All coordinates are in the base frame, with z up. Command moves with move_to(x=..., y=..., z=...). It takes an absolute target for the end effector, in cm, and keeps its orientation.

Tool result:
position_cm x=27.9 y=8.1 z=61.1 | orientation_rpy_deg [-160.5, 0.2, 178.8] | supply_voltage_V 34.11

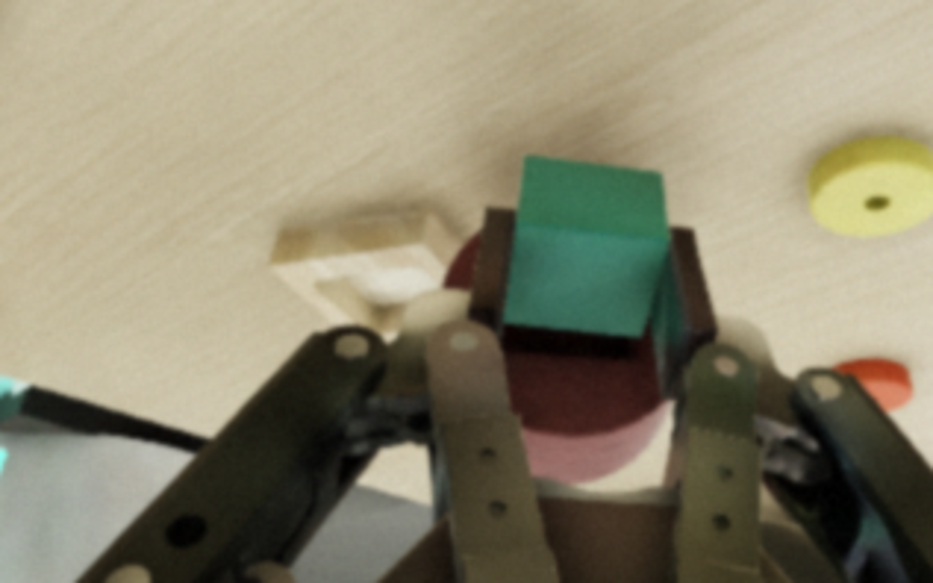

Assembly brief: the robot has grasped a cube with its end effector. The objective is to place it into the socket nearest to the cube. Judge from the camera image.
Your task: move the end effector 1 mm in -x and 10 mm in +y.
move_to(x=27.8, y=9.1, z=61.1)

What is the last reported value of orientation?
[-160.5, 0.2, 178.8]
